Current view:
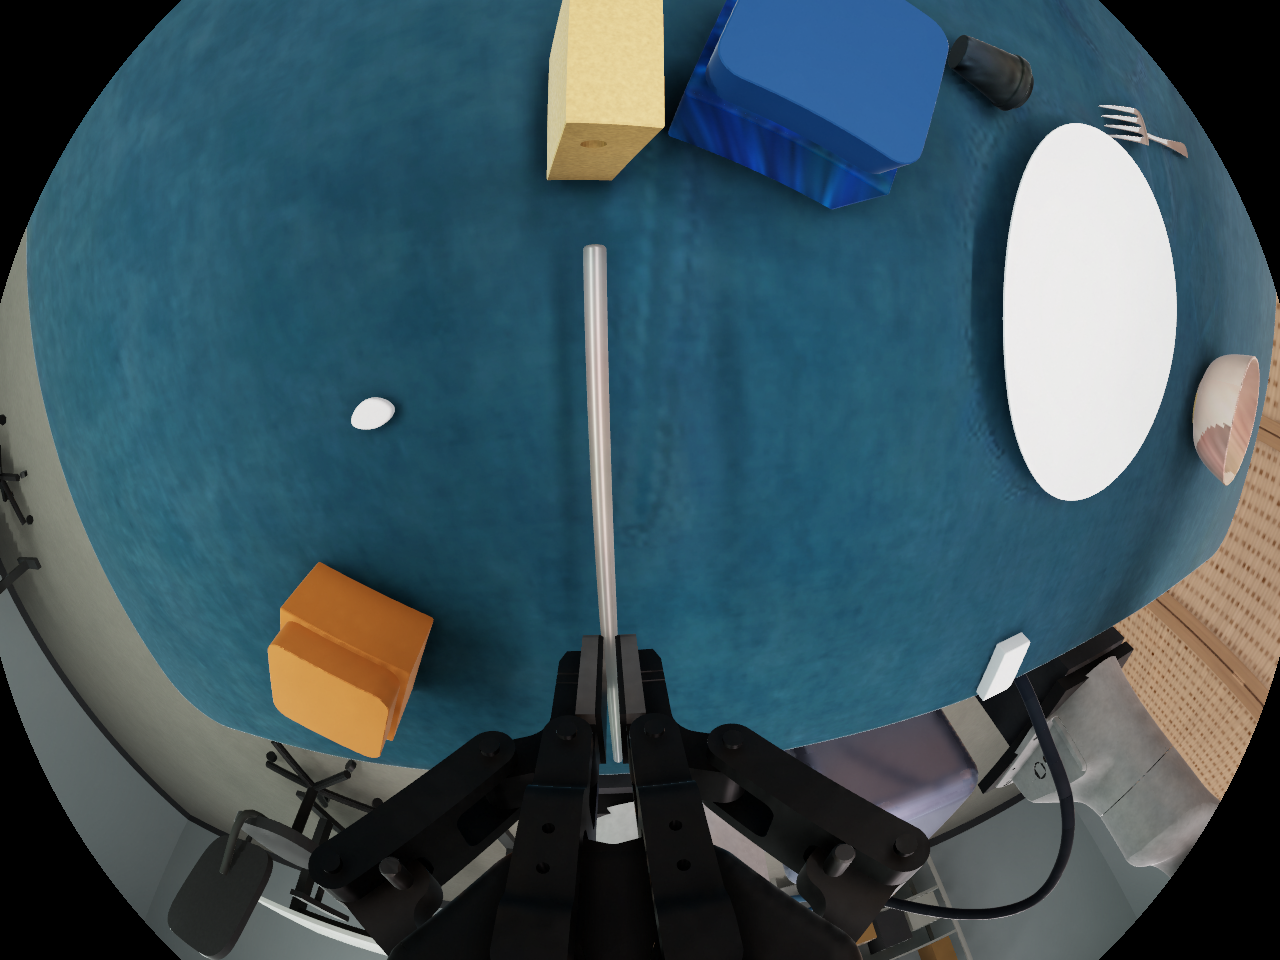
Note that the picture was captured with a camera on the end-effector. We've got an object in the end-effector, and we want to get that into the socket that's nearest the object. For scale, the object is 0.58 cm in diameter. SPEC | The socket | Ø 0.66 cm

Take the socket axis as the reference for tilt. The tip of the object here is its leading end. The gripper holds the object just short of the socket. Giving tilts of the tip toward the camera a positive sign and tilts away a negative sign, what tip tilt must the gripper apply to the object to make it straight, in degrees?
+7°
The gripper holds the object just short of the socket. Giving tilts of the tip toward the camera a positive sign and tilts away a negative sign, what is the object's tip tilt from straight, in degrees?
-7°
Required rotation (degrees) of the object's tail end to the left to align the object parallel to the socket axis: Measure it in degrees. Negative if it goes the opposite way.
0
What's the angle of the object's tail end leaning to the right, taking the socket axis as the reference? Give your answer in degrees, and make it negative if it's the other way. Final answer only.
0
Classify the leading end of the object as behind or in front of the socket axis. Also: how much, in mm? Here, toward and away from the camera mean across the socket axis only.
1.7 mm behind
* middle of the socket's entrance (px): (593, 144)
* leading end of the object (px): (594, 245)
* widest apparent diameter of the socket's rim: 27 px
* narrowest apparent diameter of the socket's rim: 8 px
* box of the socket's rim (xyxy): [580, 140, 606, 147]
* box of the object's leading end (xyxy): [583, 243, 606, 248]
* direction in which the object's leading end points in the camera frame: [-0.02, -0.95, -0.30]
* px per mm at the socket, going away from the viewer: 1.2
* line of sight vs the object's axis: 78°
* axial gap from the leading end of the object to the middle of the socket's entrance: 27.5 mm
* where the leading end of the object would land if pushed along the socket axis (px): (594, 146)
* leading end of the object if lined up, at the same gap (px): (593, 245)
